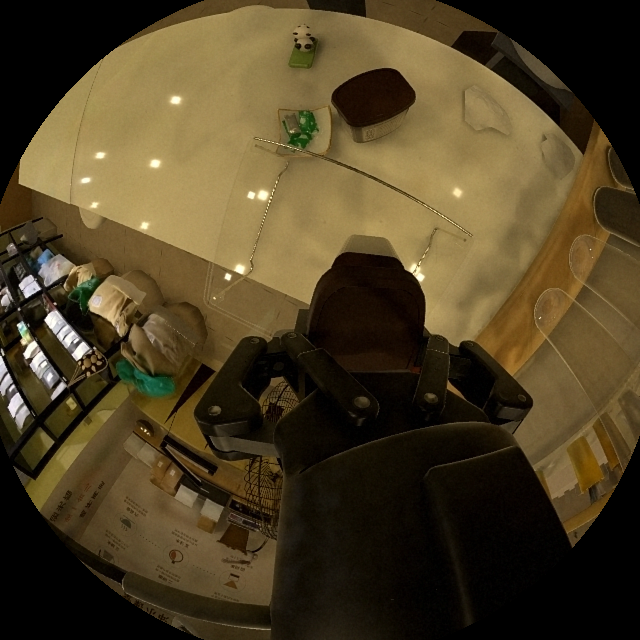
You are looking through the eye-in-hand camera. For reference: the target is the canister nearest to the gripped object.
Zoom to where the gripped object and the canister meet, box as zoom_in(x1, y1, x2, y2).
zoom_in(250, 230, 530, 510)
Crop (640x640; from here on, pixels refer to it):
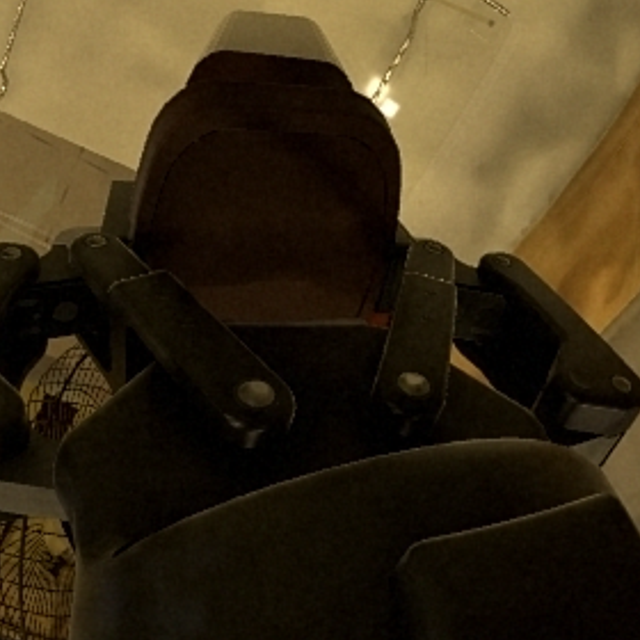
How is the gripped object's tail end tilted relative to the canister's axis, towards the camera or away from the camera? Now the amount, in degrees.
3° away
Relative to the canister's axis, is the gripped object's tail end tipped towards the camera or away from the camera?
Away
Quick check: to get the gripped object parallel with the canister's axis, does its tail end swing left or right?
Left
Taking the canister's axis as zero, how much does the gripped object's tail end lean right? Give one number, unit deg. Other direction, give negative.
10
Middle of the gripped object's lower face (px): (256, 254)
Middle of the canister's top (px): (260, 185)
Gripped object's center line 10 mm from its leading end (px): (261, 277)
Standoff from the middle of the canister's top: 43.3 mm
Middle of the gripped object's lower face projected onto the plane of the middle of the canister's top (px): (260, 185)
